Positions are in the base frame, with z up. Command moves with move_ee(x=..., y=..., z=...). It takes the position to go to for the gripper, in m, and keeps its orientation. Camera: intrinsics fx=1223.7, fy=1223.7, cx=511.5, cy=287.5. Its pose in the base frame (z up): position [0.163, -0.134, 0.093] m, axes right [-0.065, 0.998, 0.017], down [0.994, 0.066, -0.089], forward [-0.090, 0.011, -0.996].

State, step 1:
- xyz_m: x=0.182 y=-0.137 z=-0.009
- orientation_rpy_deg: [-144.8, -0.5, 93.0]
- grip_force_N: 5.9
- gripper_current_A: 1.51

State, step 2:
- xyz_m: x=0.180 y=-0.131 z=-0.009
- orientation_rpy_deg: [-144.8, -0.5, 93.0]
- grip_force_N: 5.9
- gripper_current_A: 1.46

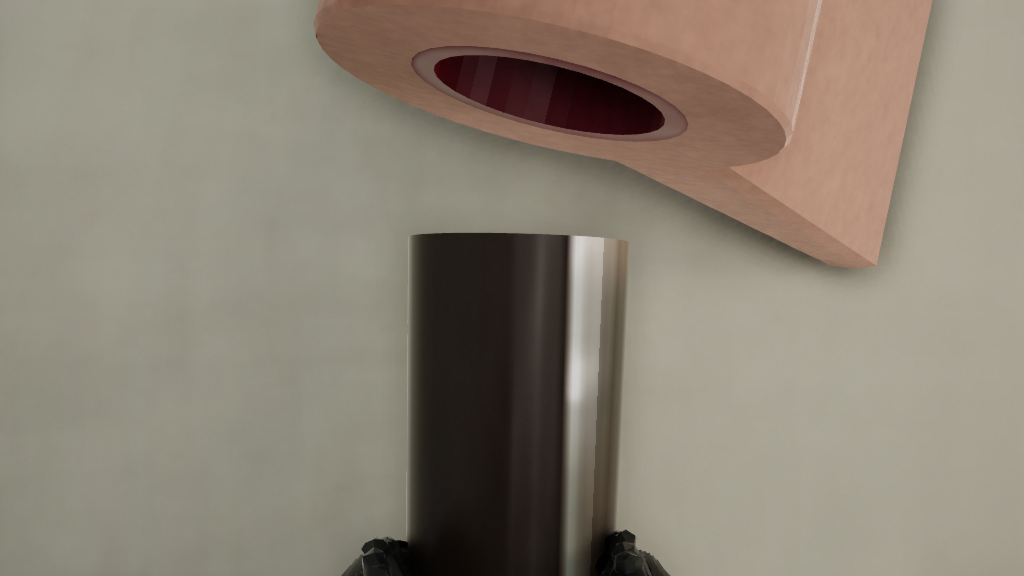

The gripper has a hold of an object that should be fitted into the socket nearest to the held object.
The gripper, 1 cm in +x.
move_ee(x=0.190, y=-0.131, z=-0.009)
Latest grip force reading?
5.9 N
